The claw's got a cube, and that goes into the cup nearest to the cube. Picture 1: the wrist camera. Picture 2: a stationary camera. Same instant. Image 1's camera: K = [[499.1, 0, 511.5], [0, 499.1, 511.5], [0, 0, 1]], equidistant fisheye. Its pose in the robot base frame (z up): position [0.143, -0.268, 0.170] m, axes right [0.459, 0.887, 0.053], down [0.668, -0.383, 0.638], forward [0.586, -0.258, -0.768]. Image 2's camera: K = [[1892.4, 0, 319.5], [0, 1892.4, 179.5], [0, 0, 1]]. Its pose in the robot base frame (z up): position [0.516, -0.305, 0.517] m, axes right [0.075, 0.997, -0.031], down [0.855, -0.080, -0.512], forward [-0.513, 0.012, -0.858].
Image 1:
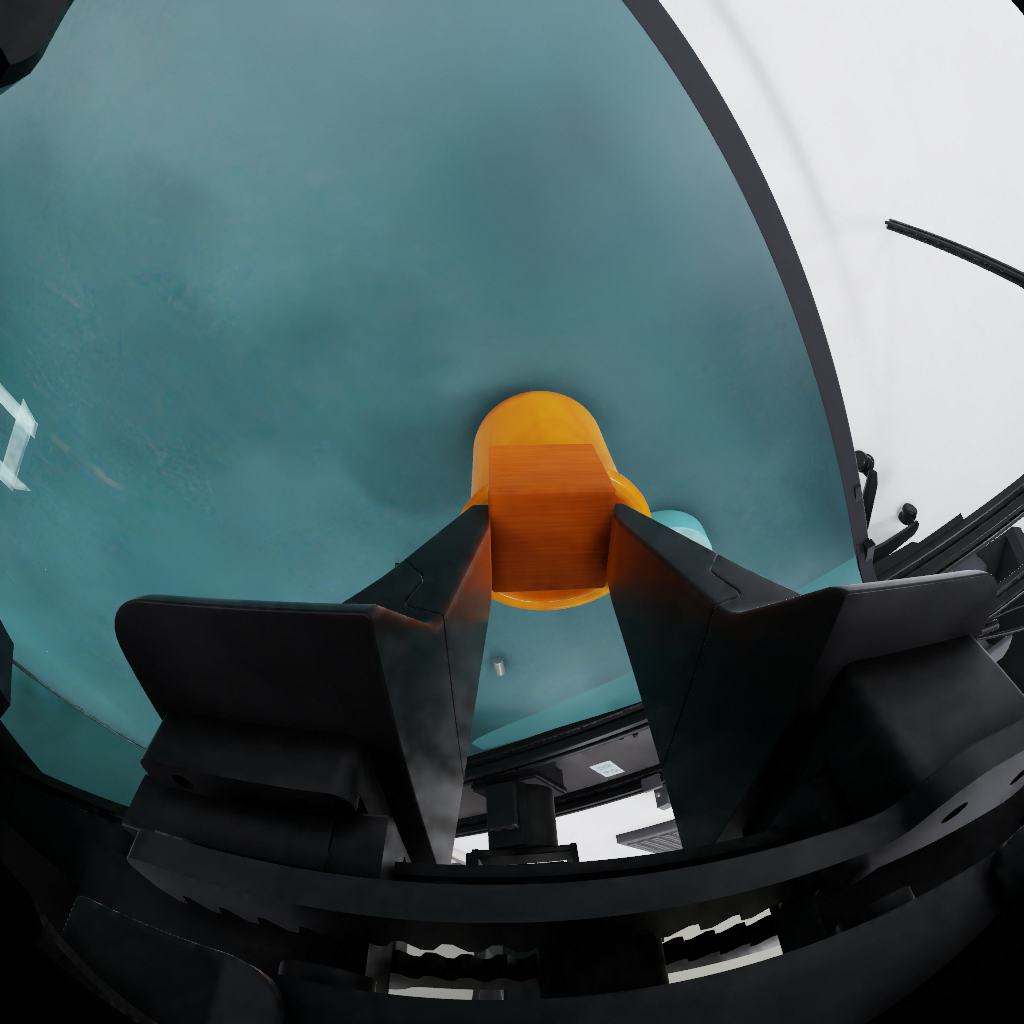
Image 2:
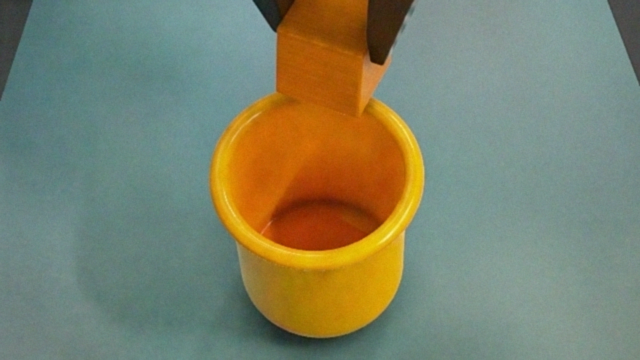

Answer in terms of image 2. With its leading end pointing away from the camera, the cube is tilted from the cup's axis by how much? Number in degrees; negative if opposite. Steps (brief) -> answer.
Leading end at (333, 77)
20 mm back along its center line: (336, 26)
If it were straight, that would be at (331, 36)
The difference has a component of 10.6 px further from the camera
At about 2.97 px/mm, that's 10.6 / 2.97 = 3.6 mm
Its tail end leans asin(3.6 / 20) = 10° that way, so its leading end points nearer to the camera
So: -10
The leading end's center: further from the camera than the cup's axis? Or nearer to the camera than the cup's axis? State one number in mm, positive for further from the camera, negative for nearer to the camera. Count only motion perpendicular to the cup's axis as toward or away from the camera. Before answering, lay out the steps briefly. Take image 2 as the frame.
Image 2: leading end at (333, 77), cup at (316, 171)
Image 1: leading end at (540, 490), cup at (555, 549)
Let g be the gap along the axis, d the offset away from image 2's camera, and s the offset to the right in image 2
s ≈ 6.3 mm
In image 2 it looks 26.2 mm out along the axis: 0.52 g + 0.86 d - 0.01 s = 26.2
In image 1 it looks -15.1 mm out along the axis: 0.7 g - 0.69 d - 0.19 s = -15.1
Solving: g = 6.4 mm, d = 26.7 mm
So: 26.7
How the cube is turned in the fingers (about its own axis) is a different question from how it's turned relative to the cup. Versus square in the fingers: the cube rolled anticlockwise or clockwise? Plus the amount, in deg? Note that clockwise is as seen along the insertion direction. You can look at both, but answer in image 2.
0°
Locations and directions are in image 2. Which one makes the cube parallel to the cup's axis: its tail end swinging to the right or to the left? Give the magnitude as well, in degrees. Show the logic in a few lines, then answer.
Leading end at (333, 77)
20 mm back along its center line: (336, 26)
If it were straight, that would be at (331, 36)
The difference has a component of 5.0 px to the right
At about 3.63 px/mm, that's 5.0 / 3.63 = 1.4 mm
Its tail end leans asin(1.4 / 20) = 4° that way, so its leading end points to the left
So: left, 4°
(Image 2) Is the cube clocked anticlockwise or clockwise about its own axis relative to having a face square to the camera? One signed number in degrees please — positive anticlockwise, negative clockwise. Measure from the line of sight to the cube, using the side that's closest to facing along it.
-20
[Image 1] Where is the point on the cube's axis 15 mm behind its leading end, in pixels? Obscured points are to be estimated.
(546, 520)
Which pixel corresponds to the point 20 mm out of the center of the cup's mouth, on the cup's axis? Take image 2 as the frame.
(313, 132)
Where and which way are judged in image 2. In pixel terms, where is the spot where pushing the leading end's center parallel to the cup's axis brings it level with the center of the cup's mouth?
(334, 89)
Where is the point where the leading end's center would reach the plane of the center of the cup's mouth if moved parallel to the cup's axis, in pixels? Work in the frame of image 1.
(538, 475)
